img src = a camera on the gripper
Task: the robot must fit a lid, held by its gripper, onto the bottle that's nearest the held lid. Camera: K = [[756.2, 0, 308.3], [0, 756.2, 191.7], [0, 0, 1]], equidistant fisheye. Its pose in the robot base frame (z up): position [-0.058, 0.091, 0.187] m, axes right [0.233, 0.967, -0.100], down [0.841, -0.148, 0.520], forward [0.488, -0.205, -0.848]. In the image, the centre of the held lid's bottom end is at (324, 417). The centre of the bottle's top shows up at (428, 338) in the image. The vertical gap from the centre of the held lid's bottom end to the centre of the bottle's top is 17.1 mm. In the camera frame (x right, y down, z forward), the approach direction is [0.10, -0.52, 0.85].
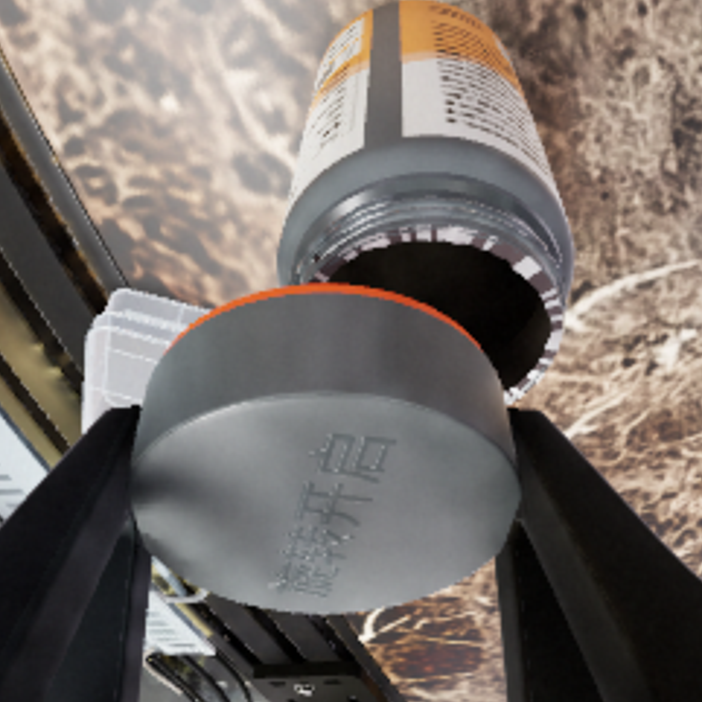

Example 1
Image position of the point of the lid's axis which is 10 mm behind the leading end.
(323, 472)

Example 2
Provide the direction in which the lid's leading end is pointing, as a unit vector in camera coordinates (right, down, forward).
[0.02, -0.52, 0.85]

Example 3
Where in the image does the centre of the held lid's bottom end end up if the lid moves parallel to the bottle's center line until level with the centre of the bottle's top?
(333, 337)

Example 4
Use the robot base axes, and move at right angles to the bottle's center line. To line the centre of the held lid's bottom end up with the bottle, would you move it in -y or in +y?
+y

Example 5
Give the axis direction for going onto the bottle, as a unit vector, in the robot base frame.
[0.00, 0.00, -1.00]

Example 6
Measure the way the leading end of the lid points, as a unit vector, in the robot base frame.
[-0.02, -0.08, -1.00]

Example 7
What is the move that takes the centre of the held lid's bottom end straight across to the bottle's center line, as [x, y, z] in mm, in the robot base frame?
[2.6, 15.0, 0.0]

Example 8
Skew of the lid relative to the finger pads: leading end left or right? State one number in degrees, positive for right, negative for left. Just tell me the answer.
0

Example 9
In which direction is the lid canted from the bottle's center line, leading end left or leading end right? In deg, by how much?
5 degrees left

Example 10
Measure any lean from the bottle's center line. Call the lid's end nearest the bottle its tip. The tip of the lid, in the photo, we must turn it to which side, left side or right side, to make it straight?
right

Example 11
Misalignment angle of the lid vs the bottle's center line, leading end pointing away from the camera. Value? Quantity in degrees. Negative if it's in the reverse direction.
0
